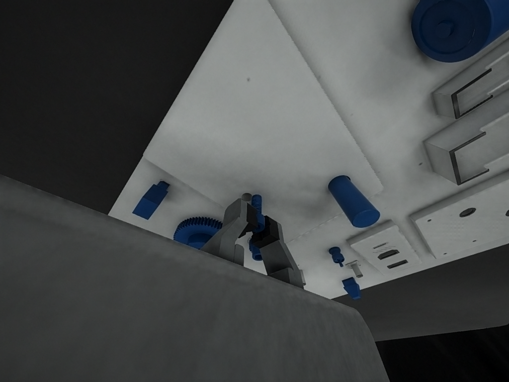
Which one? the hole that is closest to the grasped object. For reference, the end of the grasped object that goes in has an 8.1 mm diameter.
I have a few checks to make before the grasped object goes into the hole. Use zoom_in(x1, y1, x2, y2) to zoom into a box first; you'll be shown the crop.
zoom_in(210, 150, 310, 250)
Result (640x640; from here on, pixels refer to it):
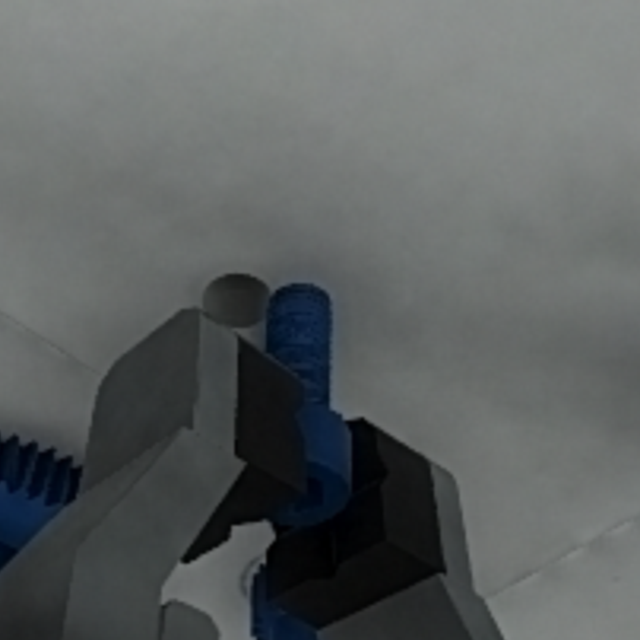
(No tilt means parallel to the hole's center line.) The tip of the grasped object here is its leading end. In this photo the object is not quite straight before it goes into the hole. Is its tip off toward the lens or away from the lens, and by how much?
Toward the lens, 5°
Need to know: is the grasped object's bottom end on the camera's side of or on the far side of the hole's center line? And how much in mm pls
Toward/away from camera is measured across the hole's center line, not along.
0 mm
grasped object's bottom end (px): [299, 304]
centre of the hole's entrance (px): [237, 302]
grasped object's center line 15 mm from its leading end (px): [296, 396]
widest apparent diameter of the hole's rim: 70 px
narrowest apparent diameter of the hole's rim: 54 px
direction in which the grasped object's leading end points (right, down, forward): [0.04, -0.68, 0.73]
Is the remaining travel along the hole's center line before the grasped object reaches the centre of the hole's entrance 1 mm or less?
yes
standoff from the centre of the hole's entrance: 1 mm
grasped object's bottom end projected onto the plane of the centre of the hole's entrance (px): [299, 300]
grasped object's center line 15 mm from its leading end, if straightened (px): [304, 388]
